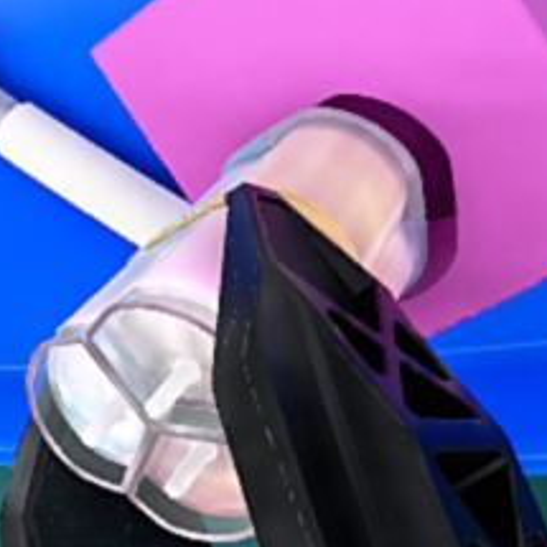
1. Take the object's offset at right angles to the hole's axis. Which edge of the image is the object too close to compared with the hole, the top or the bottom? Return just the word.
bottom
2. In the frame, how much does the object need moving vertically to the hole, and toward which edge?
2.0 mm, toward the top edge
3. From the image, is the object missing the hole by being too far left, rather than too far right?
Yes
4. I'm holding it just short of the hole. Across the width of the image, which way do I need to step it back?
To the right.
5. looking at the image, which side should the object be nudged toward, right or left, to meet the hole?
right
